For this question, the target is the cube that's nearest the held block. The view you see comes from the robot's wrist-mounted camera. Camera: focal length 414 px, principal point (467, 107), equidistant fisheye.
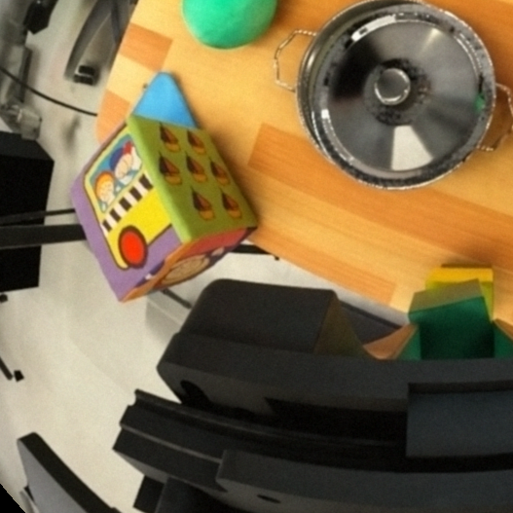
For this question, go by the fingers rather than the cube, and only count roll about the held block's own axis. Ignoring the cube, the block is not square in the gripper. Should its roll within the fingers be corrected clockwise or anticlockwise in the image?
Clockwise
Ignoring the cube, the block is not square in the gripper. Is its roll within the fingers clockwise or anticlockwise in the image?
Anticlockwise
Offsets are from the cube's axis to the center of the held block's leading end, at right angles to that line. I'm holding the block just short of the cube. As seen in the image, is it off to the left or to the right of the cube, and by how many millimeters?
To the left, 1.8 mm
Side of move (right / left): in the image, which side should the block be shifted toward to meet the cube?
Right
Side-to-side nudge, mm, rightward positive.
1.8 mm
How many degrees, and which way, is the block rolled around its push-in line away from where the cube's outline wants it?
14° counterclockwise.
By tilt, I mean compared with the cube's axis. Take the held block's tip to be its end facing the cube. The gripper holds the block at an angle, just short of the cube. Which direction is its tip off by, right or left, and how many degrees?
Left, 5 degrees
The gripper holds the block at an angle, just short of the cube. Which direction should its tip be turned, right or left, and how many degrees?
Right, 5 degrees
